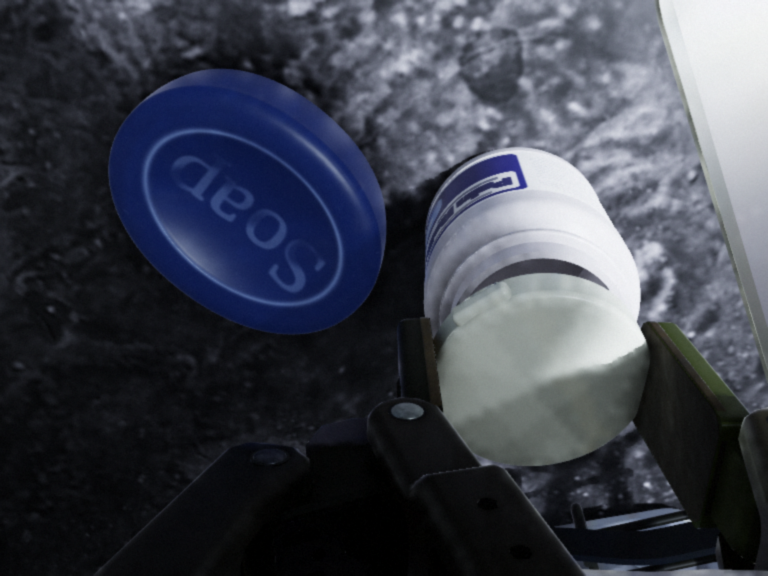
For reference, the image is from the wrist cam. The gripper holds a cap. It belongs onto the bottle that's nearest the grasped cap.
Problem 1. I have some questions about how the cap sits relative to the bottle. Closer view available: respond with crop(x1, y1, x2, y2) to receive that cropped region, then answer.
crop(420, 210, 730, 520)
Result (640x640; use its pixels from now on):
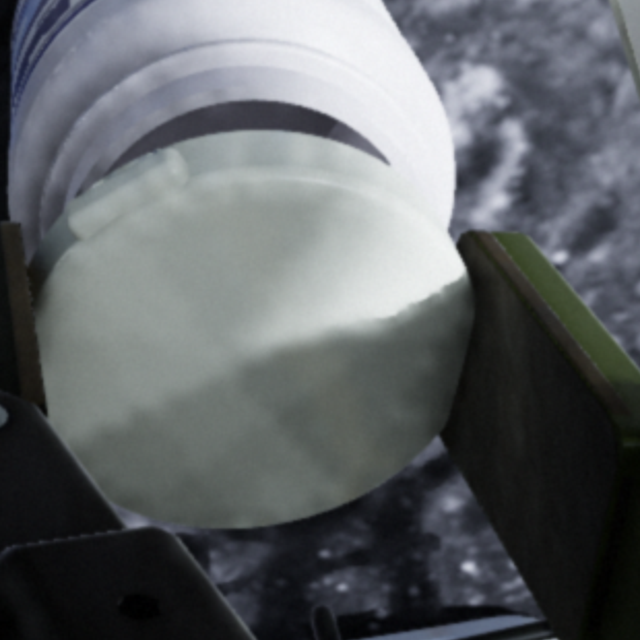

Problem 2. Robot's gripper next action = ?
Tilt the cap's back end 9 deg toward the viewer, pivoting on its leading end. Shift the cap 2.4 mm to the right and 2.3 mm toward the viewer. Then push it straight on.

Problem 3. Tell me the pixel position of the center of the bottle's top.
[245, 256]

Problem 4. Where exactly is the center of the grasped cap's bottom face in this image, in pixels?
[236, 316]

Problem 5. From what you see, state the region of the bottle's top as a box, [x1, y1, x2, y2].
[62, 86, 432, 412]

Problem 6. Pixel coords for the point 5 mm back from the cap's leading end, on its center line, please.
[244, 348]

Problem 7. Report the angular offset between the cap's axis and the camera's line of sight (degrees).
39 deg

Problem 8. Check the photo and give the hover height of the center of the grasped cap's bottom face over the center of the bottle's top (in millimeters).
7.3 mm

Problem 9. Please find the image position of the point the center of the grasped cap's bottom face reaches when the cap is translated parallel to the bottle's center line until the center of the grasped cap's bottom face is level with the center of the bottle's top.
[227, 281]
